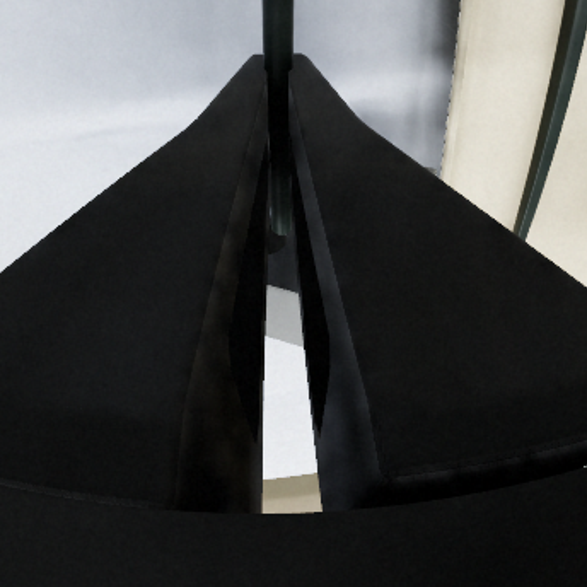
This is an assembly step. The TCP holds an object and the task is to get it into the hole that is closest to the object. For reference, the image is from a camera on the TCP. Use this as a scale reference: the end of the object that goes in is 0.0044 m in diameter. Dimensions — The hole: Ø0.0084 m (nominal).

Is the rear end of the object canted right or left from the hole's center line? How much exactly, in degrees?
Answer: 5° right
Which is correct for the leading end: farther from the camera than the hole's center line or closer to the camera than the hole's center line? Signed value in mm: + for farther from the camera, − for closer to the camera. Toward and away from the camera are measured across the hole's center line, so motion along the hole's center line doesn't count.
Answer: -1.0
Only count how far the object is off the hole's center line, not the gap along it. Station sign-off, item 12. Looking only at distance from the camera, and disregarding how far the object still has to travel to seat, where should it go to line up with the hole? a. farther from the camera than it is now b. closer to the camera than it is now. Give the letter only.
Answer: a
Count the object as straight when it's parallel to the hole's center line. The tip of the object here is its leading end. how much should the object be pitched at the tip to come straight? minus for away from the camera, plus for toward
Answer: +2°
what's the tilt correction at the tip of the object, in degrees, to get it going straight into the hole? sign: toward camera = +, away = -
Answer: +2°
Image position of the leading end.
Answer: [281, 229]
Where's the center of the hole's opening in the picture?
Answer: [268, 238]
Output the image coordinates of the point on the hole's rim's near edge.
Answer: [270, 254]
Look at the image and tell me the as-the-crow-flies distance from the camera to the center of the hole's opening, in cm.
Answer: 11.6 cm
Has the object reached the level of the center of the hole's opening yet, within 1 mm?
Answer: No
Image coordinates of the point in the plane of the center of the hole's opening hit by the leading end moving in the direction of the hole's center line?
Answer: [283, 239]
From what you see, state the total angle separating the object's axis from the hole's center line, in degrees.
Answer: 5
